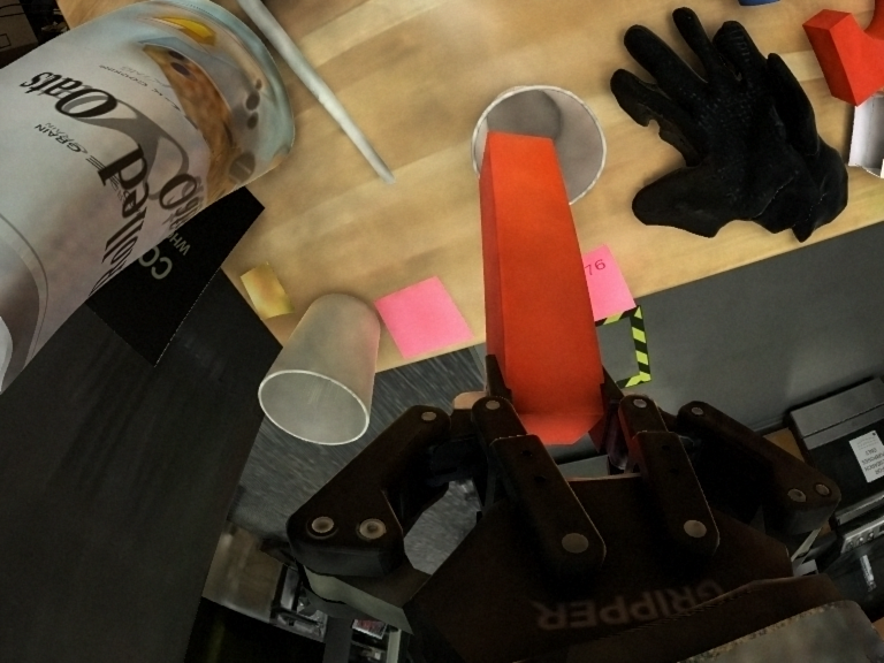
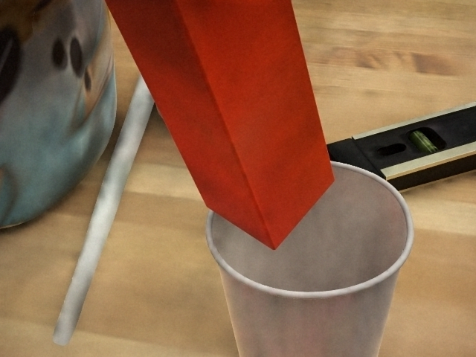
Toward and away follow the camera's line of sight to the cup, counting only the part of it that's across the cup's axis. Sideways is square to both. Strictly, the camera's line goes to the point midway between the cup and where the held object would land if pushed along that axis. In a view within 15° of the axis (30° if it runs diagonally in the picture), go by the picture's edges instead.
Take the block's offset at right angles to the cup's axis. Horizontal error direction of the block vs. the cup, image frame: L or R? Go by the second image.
L
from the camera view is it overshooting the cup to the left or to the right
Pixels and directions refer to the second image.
to the left
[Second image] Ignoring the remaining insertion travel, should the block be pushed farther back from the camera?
No.
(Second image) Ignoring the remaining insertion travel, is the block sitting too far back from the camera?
Yes.
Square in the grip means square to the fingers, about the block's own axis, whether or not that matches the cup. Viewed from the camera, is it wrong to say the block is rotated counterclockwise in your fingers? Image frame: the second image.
Yes
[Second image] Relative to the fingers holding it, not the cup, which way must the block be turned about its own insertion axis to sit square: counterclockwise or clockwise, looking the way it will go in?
Counterclockwise
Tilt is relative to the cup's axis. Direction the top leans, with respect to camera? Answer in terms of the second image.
Toward the camera.
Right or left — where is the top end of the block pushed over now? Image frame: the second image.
It is pushed over to the left.
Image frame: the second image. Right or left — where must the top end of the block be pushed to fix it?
It must be pushed to the right.
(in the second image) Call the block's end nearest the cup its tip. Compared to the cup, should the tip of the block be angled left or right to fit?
Left.
